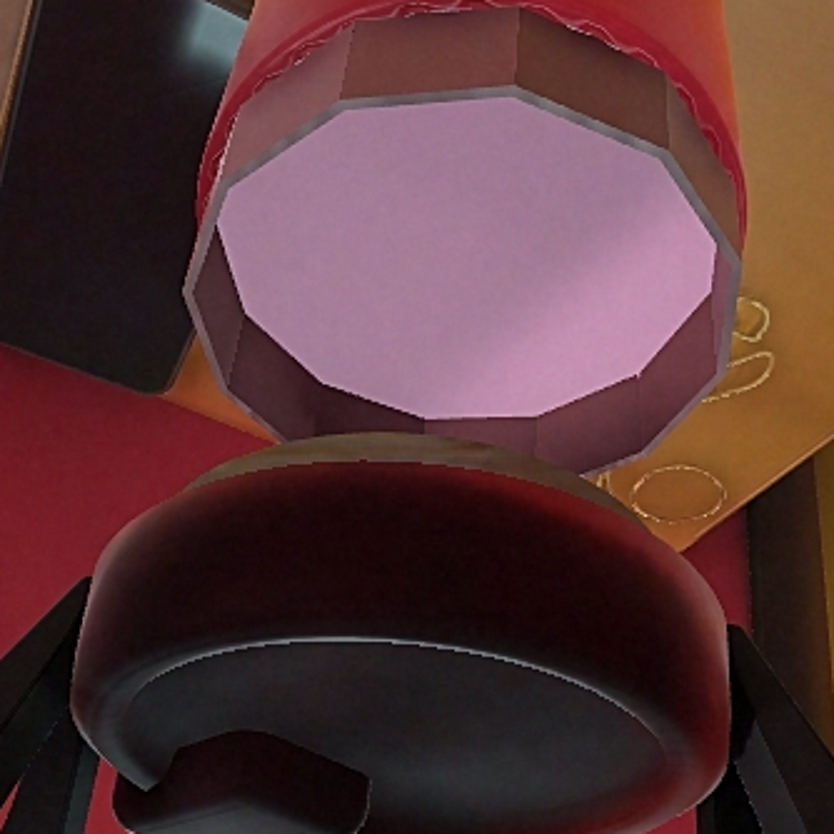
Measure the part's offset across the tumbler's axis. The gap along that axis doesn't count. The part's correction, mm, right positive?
3.7 mm

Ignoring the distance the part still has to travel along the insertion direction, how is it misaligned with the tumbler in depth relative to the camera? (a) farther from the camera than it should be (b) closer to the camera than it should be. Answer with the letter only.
a

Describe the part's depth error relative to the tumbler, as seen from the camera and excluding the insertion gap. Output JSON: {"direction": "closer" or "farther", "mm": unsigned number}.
{"direction": "farther", "mm": 18.0}

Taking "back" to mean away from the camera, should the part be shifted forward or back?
forward

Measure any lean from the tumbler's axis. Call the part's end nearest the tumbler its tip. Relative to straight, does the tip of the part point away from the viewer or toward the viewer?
toward
